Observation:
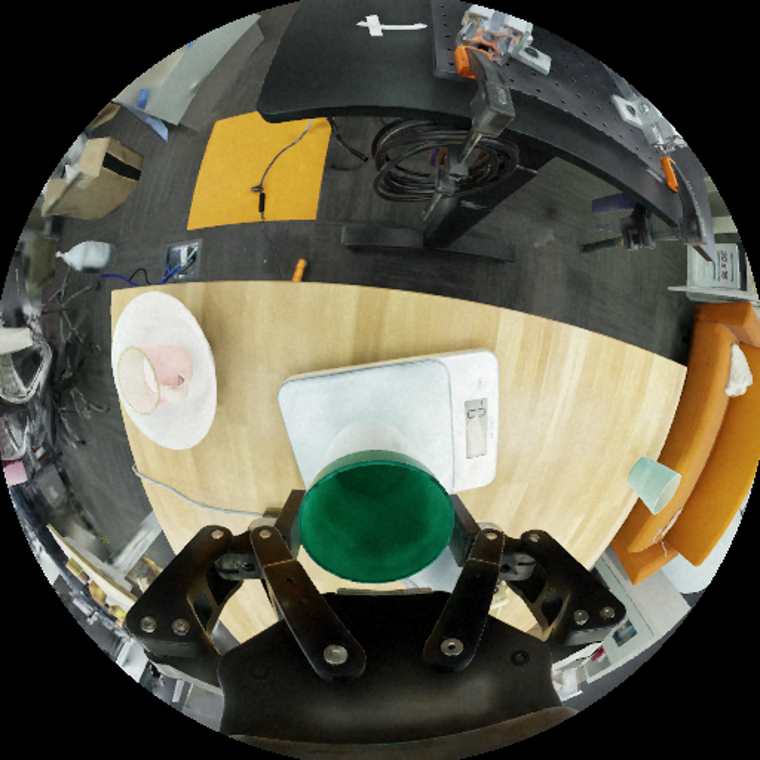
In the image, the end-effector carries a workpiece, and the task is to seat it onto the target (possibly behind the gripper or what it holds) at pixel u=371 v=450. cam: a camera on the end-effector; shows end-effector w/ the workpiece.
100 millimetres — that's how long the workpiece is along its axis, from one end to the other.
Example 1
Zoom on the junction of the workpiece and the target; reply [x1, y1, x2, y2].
[200, 260, 590, 650]
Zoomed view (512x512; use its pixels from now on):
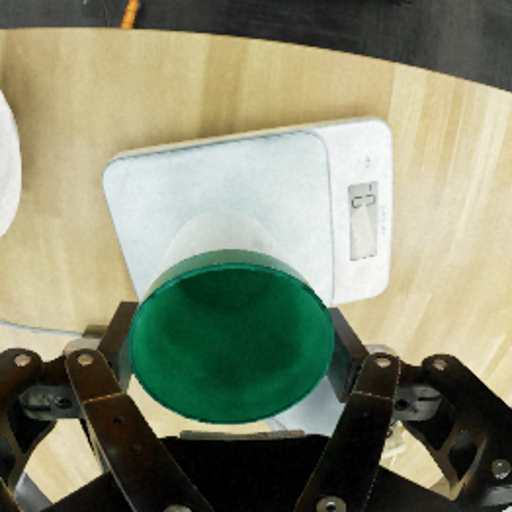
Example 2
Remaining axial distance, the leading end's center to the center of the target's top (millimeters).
Unclear at this size: roughly 7 to 32 mm. A closer look would help.
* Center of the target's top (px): (225, 250)
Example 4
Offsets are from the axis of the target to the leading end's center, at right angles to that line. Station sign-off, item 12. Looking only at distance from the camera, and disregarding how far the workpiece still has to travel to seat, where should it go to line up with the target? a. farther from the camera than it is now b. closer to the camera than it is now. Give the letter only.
a
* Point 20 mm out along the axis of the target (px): (224, 266)
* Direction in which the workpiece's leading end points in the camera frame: [-0.07, -0.08, 0.99]
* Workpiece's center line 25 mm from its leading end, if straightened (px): (221, 283)
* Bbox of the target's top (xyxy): [94, 127, 334, 334]
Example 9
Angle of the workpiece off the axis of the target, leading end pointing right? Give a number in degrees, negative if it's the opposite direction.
-3
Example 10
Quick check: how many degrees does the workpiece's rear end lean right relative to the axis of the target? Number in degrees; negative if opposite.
3
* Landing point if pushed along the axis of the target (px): (223, 239)
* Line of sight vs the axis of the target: 31 degrees
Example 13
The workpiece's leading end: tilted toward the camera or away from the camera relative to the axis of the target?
Away
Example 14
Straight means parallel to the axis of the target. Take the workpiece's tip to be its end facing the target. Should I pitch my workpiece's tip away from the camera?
No.
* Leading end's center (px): (222, 259)
